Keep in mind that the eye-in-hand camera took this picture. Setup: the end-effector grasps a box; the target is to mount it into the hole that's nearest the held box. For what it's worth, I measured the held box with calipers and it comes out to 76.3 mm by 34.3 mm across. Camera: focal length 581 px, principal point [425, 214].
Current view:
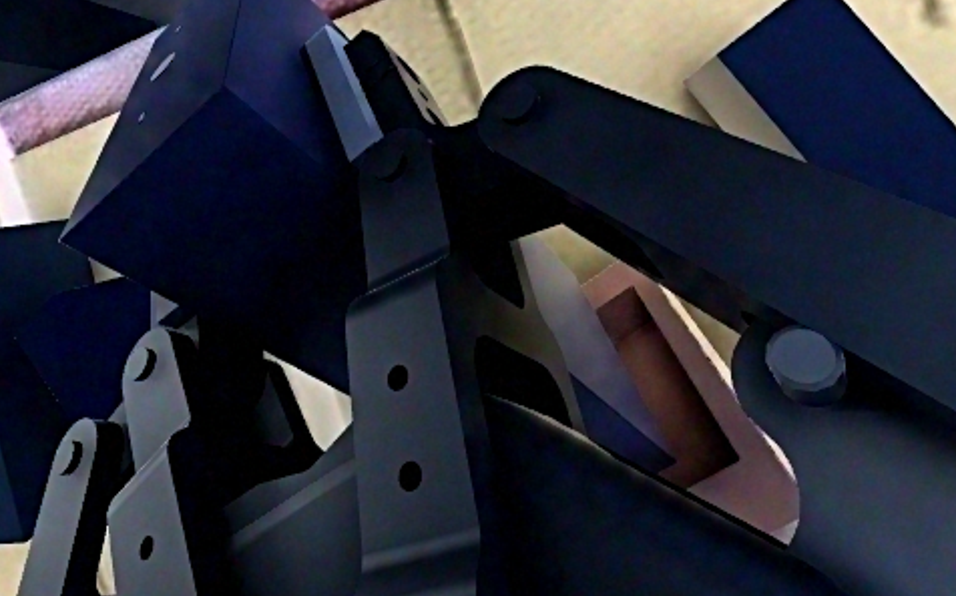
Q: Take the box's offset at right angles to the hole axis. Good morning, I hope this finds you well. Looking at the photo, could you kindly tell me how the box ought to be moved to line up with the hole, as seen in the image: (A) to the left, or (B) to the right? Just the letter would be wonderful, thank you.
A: B
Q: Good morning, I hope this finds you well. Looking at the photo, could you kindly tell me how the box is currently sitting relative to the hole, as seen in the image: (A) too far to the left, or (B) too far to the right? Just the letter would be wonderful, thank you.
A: A
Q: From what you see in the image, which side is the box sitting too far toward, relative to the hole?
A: The left
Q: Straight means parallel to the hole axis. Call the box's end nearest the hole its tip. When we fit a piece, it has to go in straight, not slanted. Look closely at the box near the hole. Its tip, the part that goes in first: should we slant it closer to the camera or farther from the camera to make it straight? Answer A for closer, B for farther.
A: A
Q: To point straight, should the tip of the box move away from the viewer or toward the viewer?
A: toward
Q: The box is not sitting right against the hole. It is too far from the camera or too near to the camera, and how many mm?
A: Too far from the camera, by 7.2 mm.
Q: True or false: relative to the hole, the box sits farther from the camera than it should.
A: True
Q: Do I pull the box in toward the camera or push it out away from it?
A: Pull it in toward the camera, 7.2 mm.
